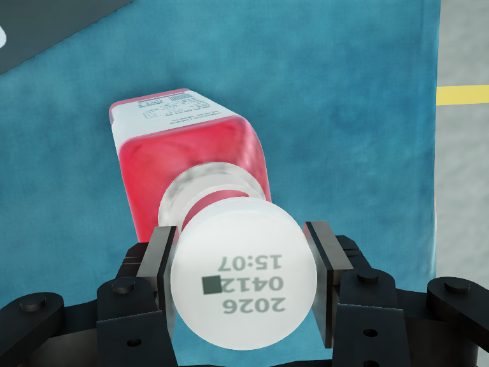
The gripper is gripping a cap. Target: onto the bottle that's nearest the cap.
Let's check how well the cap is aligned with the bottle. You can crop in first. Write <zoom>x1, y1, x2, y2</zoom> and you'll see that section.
<zoom>120, 137, 350, 367</zoom>
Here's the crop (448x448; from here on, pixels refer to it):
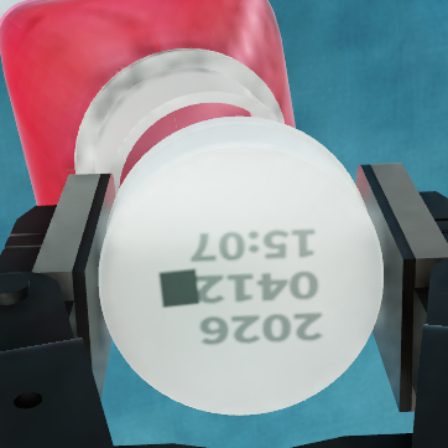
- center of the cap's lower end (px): [238, 244]

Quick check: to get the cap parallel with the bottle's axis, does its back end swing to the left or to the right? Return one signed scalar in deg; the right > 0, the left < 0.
14

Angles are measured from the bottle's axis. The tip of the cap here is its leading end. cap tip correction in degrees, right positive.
-14
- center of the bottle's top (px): [206, 187]
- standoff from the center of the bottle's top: 18.9 mm
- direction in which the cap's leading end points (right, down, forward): [-0.03, -0.17, 0.98]
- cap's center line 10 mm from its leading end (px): [240, 267]

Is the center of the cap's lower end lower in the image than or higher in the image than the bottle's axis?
lower

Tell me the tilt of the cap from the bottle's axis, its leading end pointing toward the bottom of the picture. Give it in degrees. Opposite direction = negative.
6

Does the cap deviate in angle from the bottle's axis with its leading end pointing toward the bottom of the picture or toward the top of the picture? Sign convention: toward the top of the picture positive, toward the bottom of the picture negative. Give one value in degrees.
-6
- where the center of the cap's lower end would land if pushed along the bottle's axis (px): [208, 199]
